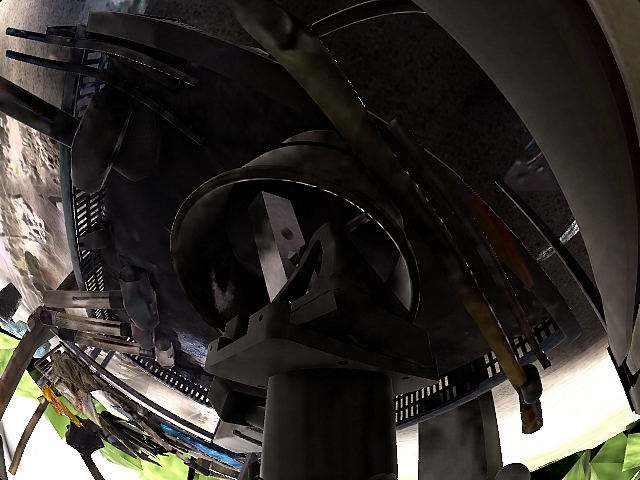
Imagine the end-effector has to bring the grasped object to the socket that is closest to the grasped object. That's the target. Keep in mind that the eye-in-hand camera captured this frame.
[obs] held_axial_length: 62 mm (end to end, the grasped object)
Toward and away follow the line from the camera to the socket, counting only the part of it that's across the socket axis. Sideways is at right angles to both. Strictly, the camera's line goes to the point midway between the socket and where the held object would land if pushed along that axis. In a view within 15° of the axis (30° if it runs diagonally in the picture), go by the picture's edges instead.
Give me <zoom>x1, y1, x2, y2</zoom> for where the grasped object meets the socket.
<zoom>250, 210, 350, 310</zoom>
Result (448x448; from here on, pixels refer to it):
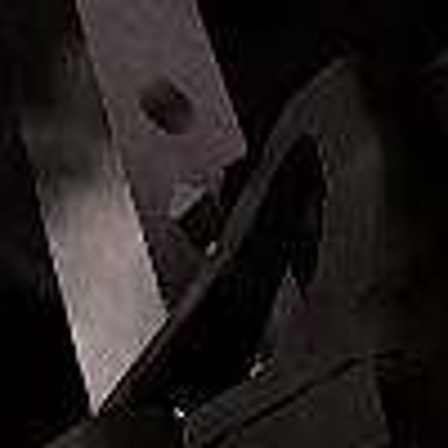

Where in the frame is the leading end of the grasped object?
(246, 197)

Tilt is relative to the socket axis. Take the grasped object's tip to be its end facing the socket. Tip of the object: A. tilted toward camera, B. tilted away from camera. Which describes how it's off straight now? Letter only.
B

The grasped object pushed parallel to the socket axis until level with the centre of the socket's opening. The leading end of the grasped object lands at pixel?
(228, 212)

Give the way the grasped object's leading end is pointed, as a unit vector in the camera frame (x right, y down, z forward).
[-0.63, 0.39, 0.67]

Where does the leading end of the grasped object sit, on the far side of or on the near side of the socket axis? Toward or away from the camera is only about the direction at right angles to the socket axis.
Far side

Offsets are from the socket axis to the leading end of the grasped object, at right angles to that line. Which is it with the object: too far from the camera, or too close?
Too far from the camera, 6 mm.

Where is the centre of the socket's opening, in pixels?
(203, 219)

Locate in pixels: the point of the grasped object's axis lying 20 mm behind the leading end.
(324, 149)

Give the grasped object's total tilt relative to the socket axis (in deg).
13.9
